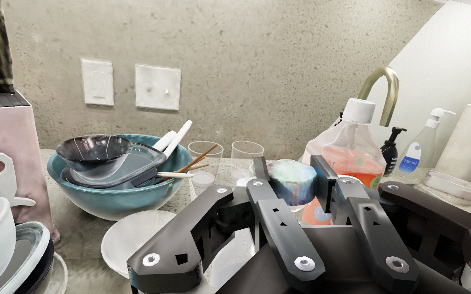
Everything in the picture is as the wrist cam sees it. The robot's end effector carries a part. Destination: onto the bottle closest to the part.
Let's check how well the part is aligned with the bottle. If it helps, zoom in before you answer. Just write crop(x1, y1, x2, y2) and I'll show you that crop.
crop(240, 160, 340, 260)
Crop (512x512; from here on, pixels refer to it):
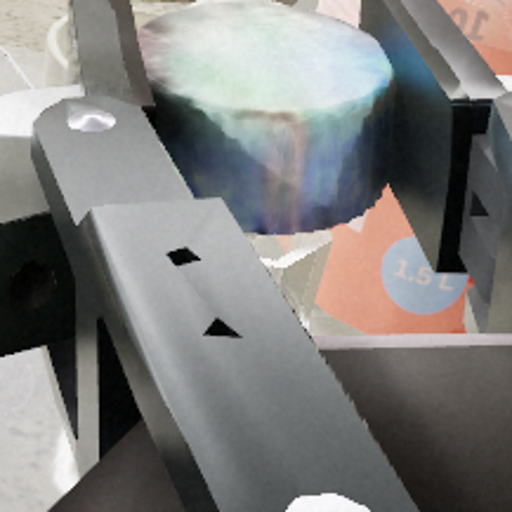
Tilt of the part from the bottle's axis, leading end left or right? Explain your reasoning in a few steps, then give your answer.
Leading end at (250, 163)
10 mm back along its center line: (255, 94)
If it were straight, that would be at (268, 95)
The difference has a component of 13.5 px left
At about 8.16 px/mm, that's 13.5 / 8.16 = 1.7 mm
Its top leans asin(1.7 / 10) = 10° that way, so its leading end points right
=> Right
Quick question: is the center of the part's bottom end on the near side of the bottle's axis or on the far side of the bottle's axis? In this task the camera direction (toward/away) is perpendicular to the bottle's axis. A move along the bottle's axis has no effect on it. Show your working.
Leading end at (250, 163), bottle at (224, 199)
Gap along the axis ≈ 5.3 mm
Pushed straight on, it lands at (241, 197)
Its miss has a component of 7.1 px to the far side
Scale that way ≈ 3.95 px/mm
Offset = 7.1 / 3.95 = 1.8 mm
=> Far side
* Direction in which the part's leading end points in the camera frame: [0.02, 0.94, 0.35]
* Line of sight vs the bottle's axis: 59°
